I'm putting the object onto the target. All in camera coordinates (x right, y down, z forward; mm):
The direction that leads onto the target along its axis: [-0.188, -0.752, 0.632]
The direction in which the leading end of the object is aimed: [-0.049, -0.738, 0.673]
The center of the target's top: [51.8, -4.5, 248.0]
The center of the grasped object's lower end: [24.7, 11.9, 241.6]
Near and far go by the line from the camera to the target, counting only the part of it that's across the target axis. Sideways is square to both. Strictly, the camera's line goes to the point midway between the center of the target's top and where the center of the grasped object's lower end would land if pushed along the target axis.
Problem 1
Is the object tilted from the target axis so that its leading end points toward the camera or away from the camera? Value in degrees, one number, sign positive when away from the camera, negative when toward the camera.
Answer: 5

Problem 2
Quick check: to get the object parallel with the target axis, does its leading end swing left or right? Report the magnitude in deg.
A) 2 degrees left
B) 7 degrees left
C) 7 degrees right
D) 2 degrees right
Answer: B

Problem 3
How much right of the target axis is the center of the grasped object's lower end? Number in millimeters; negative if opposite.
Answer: -30.0
